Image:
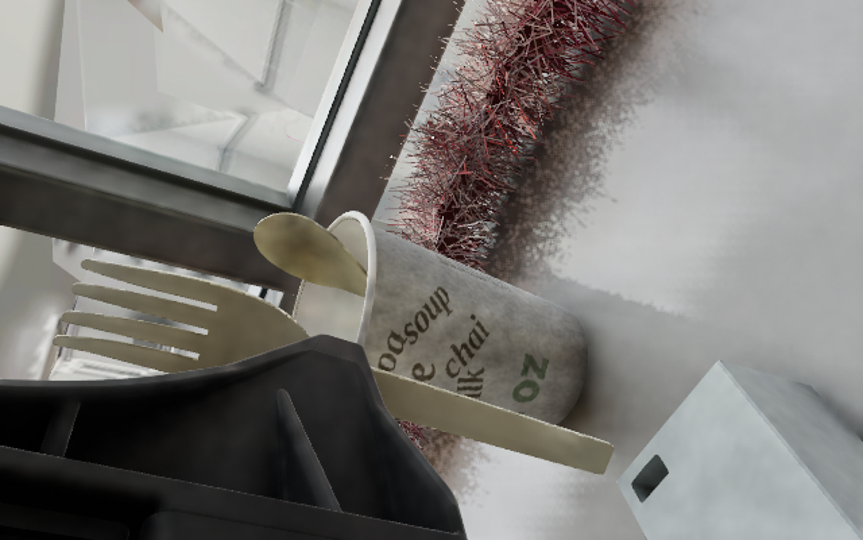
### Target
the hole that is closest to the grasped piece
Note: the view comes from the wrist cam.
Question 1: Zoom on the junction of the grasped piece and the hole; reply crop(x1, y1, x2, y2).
crop(470, 340, 670, 540)
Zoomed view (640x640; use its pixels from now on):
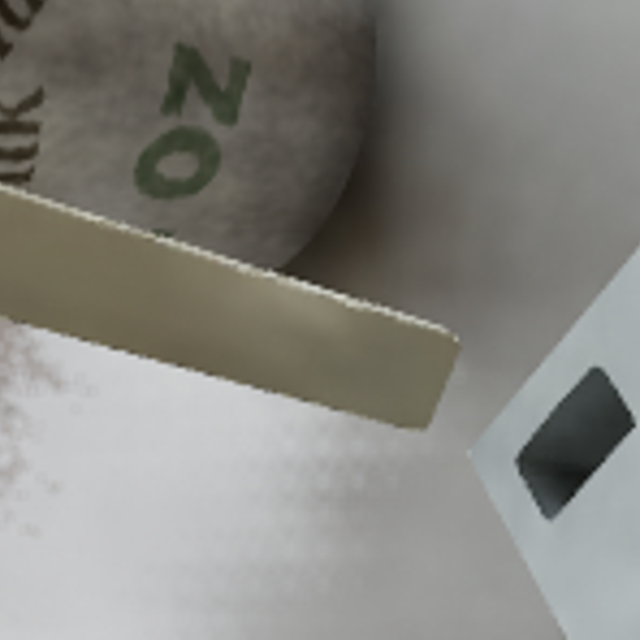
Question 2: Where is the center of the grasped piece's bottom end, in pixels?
(435, 380)
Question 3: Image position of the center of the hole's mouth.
(572, 441)
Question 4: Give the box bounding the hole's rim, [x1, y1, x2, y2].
[511, 357, 638, 526]
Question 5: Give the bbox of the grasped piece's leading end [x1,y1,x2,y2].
[406, 325, 464, 436]
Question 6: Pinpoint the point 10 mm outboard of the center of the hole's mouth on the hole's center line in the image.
(492, 428)
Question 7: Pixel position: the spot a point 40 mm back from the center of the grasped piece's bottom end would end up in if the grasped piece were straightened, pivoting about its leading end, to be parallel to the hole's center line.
(72, 316)
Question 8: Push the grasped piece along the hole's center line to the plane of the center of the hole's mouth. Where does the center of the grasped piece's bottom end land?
(569, 404)
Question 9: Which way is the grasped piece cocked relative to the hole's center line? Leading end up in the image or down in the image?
down
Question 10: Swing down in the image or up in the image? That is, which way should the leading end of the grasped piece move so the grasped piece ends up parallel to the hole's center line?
up
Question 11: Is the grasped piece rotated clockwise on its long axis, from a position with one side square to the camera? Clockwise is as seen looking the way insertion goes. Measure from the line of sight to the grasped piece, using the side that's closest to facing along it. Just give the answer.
yes
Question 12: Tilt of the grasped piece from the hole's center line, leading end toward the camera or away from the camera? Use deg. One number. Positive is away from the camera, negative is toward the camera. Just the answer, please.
-2.8
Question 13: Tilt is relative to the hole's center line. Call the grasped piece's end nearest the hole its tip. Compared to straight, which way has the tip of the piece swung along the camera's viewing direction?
Toward the camera
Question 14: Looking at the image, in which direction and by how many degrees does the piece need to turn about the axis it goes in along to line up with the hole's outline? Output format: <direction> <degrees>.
clockwise 24.8
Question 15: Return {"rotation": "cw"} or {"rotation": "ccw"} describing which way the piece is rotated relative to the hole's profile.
{"rotation": "ccw"}
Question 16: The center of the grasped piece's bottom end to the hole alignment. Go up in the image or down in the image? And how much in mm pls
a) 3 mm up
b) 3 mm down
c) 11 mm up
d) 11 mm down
b
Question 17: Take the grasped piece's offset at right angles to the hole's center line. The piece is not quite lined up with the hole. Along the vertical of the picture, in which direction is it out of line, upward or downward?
Upward
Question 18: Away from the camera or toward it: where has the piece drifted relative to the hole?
Away from it
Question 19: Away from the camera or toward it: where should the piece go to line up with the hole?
Toward it
